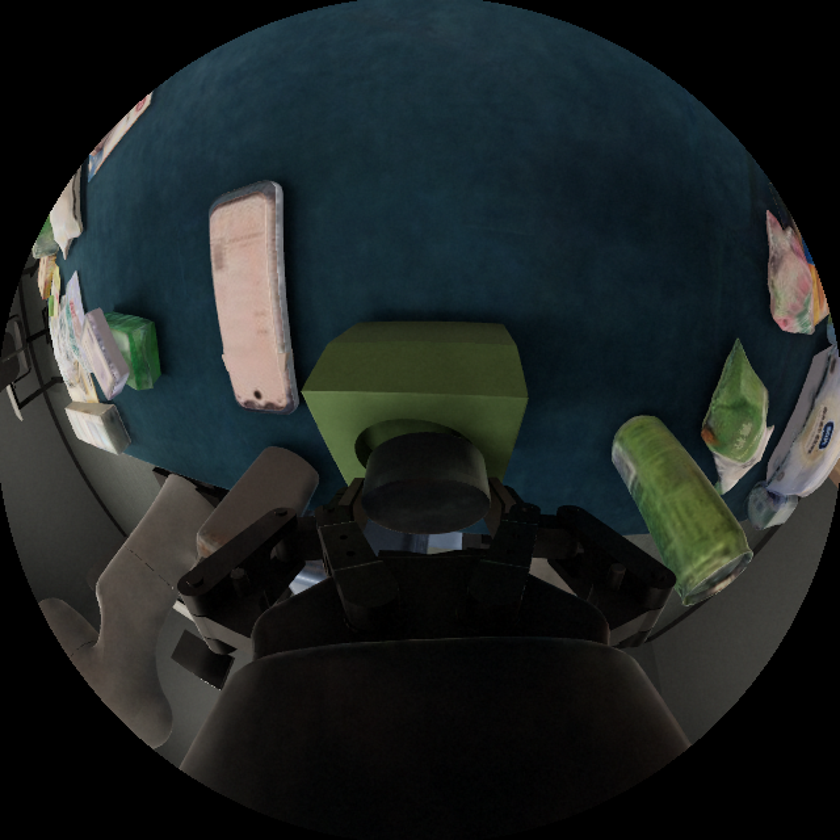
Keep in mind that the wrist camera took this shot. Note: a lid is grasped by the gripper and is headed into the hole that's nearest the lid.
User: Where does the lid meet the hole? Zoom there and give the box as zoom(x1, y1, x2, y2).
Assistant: zoom(330, 380, 570, 620)
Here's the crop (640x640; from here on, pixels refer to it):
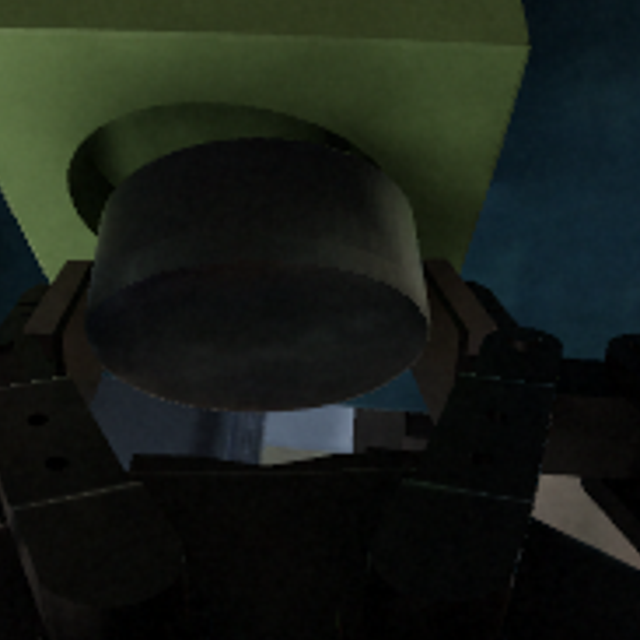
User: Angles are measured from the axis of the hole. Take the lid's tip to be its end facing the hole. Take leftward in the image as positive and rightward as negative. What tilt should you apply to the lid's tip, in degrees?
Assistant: -6°
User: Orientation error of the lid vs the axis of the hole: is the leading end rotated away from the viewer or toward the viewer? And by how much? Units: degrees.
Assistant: 3° away
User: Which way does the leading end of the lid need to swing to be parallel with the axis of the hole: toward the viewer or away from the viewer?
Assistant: toward
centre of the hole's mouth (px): (231, 213)
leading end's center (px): (257, 240)
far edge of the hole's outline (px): (223, 290)
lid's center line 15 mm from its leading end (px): (258, 307)
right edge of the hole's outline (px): (396, 233)
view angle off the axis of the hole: 57°
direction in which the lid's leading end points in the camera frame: [0.00, -0.72, 0.69]
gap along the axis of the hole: 6.0 mm
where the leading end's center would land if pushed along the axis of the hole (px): (260, 214)
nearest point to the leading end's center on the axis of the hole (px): (227, 239)
